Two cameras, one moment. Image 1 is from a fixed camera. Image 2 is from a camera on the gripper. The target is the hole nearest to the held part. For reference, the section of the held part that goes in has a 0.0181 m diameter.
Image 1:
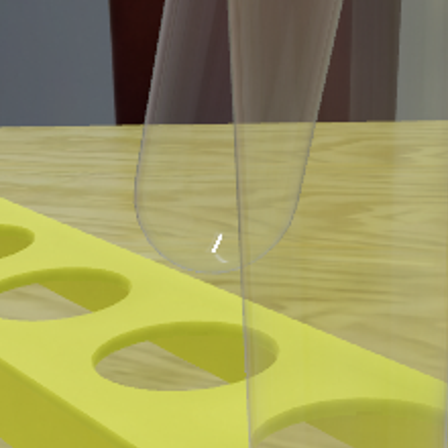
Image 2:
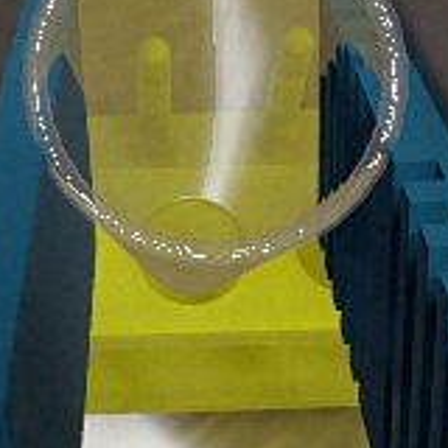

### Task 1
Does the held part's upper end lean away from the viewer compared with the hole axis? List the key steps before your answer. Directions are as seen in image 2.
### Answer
If it were straight, the held part would be seen about 17° from end-on
It's seen about 3° from end-on
Its upper end leans 17 - 3 = 14° toward the viewer, so its leading end points away from the viewer
Answer: No

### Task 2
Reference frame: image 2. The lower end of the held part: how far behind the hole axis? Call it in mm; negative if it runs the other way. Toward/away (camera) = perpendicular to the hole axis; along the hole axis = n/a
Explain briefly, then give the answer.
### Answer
Image 2: leading end at (190, 247), hole at (191, 251)
Image 1: leading end at (199, 271), hole at (183, 354)
Let g be the gap along the axis, d the offset away from image 2's camera, and s the offset to the right in image 2
s ≈ -0.3 mm
In image 2 it looks 0.7 mm out along the axis: 0.28 g + 0.96 d = 0.7
In image 1 it looks 9.6 mm out along the axis: 0.93 g - 0.16 d + 0.34 s = 9.6
Solving: g = 10.1 mm, d = -2.2 mm
Answer: -2.2

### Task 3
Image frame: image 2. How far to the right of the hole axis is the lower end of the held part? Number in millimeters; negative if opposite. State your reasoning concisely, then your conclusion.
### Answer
Leading end at (190, 247), hole at (191, 251)
Gap along the axis ≈ 10.0 mm
Pushed straight in, it lands at (189, 262)
Its miss has a component of 1.4 px to the left
Scale that way ≈ 5.02 px/mm
Offset = 1.4 / 5.02 = 0.3 mm
Answer: -0.3
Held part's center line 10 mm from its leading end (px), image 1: (216, 184)
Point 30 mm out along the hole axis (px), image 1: (175, 100)
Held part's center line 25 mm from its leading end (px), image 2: (191, 240)
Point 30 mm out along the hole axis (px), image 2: (196, 203)
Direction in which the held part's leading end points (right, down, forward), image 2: [0.01, 0.12, 0.99]
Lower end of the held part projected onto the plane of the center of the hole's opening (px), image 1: (202, 350)

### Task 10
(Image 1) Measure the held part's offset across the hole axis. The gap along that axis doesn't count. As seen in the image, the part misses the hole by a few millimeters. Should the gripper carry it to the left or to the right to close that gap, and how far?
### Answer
To the left, 2.1 mm
